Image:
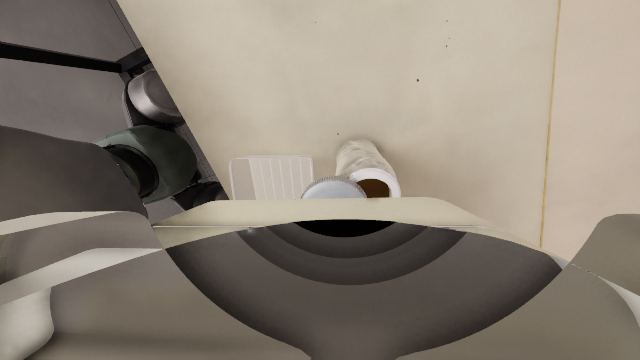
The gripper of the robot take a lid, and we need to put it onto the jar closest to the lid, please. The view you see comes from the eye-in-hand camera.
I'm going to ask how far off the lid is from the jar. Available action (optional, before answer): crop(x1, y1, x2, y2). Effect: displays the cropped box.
crop(230, 90, 430, 290)
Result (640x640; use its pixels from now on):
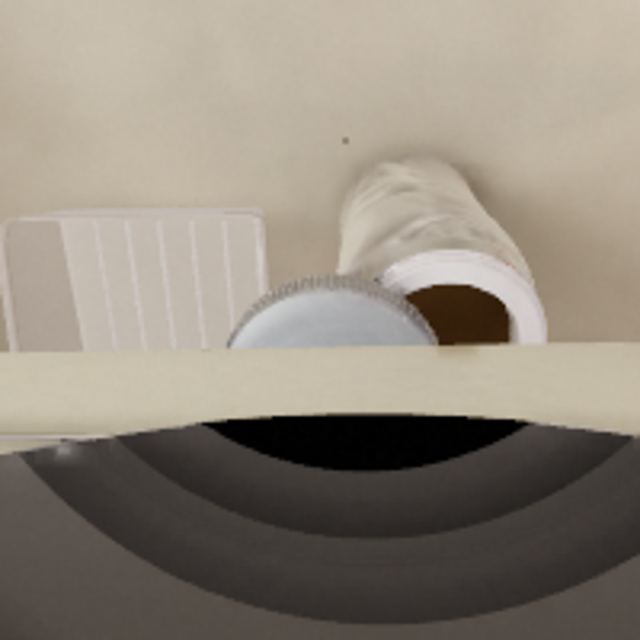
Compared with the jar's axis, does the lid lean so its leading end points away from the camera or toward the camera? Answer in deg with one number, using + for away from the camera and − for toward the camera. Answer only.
+5
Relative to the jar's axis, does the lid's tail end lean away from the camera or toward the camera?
toward
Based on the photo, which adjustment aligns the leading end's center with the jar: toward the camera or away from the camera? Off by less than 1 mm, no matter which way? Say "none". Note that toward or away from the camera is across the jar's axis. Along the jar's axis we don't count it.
toward
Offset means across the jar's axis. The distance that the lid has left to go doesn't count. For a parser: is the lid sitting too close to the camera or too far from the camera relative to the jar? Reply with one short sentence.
It is too far from the camera.
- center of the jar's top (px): (445, 352)
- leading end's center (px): (331, 379)
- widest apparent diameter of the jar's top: 198 px
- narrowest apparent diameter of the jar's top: 169 px
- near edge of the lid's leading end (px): (317, 273)
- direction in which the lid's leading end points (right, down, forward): [0.10, -0.29, 0.95]
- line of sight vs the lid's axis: 25 degrees
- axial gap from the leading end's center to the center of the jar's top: 3.5 mm
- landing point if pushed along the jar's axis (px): (332, 371)
